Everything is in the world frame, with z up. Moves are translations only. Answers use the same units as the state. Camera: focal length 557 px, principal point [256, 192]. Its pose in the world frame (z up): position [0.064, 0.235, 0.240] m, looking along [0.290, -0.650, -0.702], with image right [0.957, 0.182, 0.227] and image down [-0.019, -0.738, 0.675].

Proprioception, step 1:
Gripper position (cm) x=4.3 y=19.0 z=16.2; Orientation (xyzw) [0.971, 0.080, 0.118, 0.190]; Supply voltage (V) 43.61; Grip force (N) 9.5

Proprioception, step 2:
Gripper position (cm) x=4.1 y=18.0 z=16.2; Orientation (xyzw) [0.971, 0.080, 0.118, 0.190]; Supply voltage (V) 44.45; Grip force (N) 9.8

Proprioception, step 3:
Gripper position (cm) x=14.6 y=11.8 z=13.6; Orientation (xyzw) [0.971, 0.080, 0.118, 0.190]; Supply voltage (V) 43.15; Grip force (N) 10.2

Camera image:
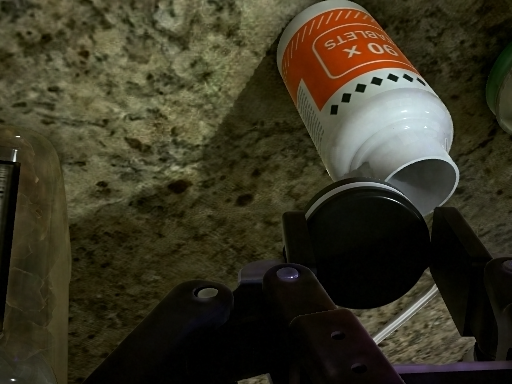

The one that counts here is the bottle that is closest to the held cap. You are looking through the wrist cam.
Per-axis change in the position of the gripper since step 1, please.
x=10.3 y=-7.2 z=-2.6
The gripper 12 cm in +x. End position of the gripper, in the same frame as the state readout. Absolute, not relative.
x=26.6 y=11.8 z=13.6
